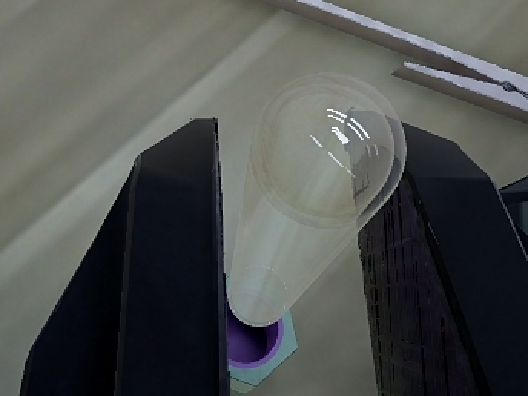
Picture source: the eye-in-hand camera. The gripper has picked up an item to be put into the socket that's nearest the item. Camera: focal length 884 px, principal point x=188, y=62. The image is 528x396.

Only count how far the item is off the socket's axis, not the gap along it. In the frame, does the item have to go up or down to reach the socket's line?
It has to go down in the frame.
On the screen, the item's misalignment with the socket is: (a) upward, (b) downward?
(a) upward
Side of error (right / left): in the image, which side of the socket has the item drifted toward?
Right
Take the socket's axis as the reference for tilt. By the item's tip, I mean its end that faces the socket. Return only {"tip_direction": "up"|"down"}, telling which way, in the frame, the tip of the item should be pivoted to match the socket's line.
{"tip_direction": "down"}
